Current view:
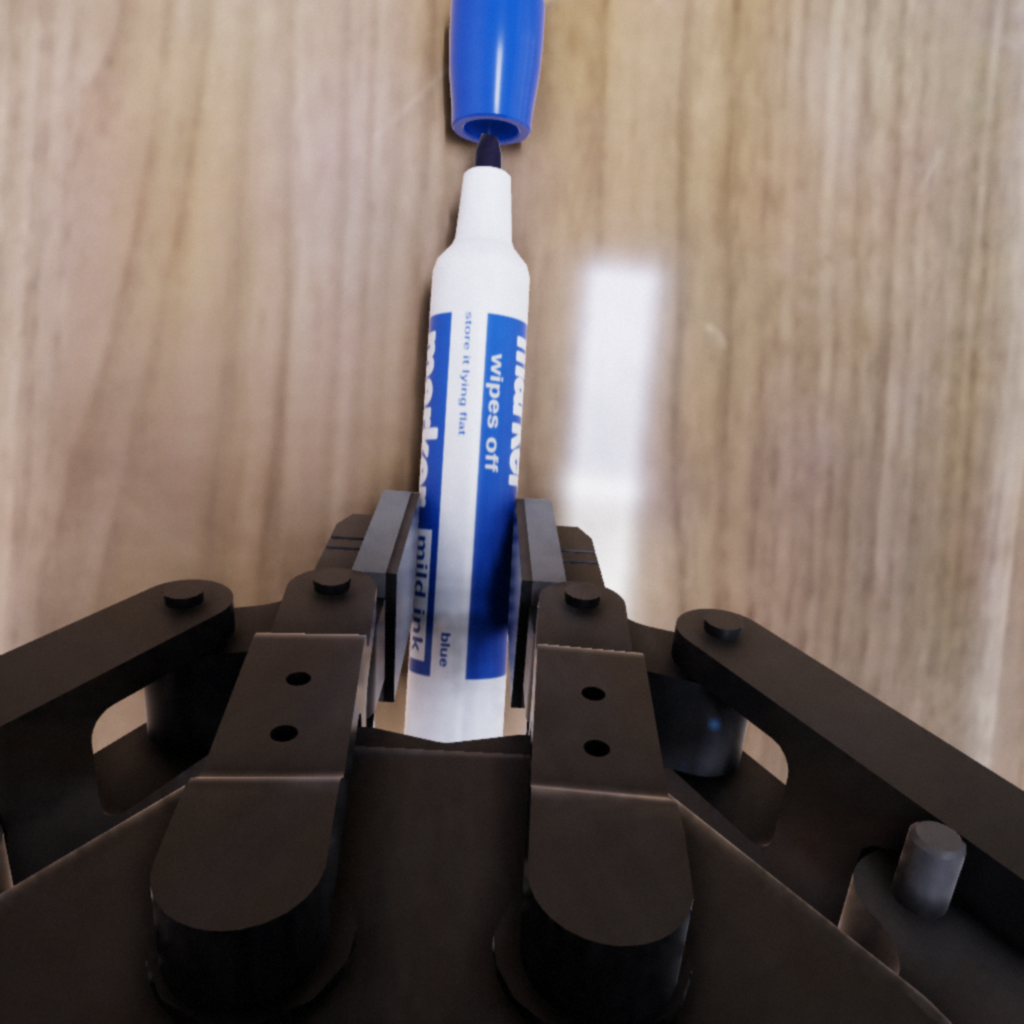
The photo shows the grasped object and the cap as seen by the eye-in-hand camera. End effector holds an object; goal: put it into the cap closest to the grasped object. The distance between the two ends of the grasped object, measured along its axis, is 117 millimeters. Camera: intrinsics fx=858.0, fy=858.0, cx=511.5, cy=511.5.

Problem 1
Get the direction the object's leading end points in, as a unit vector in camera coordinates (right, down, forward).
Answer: [0.06, -1.00, 0.01]
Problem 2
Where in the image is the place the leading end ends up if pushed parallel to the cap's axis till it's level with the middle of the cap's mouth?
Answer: (487,118)
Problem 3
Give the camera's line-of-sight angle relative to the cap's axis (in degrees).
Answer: 69°
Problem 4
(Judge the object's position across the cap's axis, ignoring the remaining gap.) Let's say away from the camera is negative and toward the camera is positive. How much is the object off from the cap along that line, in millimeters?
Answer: +5.8 mm
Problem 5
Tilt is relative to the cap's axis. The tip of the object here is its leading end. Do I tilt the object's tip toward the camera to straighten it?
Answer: Yes.
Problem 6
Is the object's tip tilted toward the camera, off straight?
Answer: No.
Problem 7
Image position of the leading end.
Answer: (487,130)
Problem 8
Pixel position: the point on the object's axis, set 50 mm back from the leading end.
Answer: (470,397)
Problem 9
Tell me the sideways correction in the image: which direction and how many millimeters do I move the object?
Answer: Right, 0.7 mm
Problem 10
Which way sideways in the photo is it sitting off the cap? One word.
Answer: left
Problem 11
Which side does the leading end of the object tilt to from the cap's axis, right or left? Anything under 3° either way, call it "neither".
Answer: neither
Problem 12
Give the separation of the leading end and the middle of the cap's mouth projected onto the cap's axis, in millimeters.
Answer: 2.1 mm
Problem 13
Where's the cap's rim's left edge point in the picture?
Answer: (463,128)
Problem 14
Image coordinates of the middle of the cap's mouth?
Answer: (491,130)
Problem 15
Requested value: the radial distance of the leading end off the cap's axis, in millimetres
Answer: 5.8 mm
